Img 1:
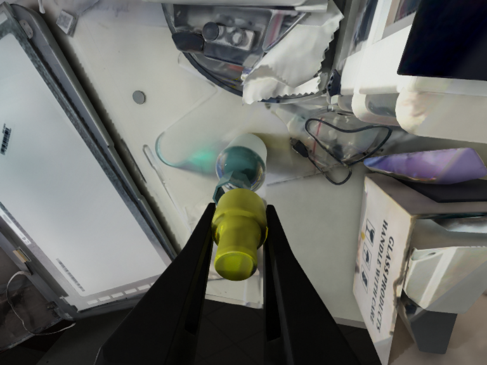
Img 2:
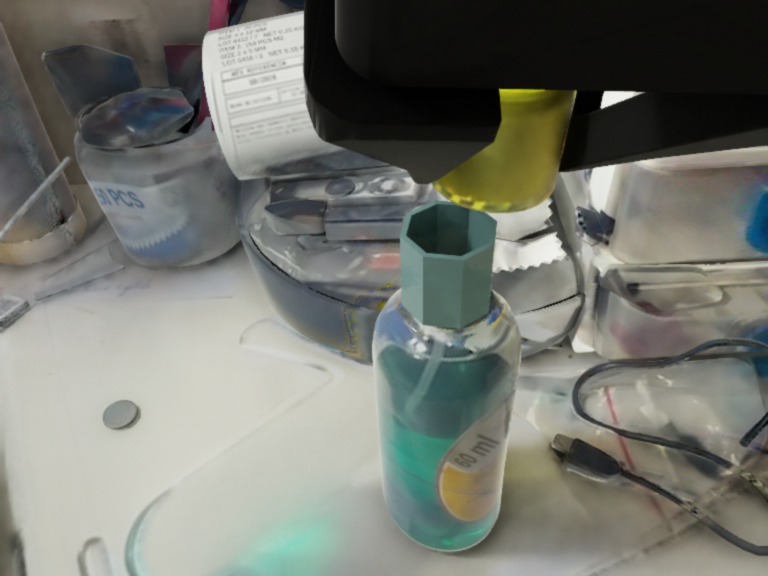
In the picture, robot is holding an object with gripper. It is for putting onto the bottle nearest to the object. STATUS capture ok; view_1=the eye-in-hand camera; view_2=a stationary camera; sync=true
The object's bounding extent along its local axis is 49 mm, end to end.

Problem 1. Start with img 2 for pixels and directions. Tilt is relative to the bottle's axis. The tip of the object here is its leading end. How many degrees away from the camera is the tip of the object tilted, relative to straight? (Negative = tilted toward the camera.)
-1.7°
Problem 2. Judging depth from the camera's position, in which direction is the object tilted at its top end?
Away from the camera's position
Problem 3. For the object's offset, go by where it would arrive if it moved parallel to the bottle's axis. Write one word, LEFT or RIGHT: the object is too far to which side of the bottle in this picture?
RIGHT
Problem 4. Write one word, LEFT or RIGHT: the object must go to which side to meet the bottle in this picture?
LEFT
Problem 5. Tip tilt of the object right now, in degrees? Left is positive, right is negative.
+3.9°
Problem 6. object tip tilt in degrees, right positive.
-3.9
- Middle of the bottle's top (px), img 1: (230, 198)
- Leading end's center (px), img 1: (240, 210)
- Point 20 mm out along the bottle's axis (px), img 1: (224, 212)
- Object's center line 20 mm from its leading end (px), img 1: (239, 228)
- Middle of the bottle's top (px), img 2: (449, 228)
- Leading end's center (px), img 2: (489, 178)
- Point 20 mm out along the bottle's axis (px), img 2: (451, 155)
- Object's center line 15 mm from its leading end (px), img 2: (499, 116)
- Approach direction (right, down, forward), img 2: [0.04, 0.74, 0.68]
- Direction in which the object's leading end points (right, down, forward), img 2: [-0.03, 0.75, 0.66]
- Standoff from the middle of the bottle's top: 13.9 mm
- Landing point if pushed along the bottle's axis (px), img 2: (485, 227)
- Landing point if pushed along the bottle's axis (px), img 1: (243, 200)
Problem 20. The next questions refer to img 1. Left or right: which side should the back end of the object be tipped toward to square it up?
Left
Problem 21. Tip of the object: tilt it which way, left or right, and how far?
3.8° to the right
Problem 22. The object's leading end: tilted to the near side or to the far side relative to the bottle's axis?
Far side
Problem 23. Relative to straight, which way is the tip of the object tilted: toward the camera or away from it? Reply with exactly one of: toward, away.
away
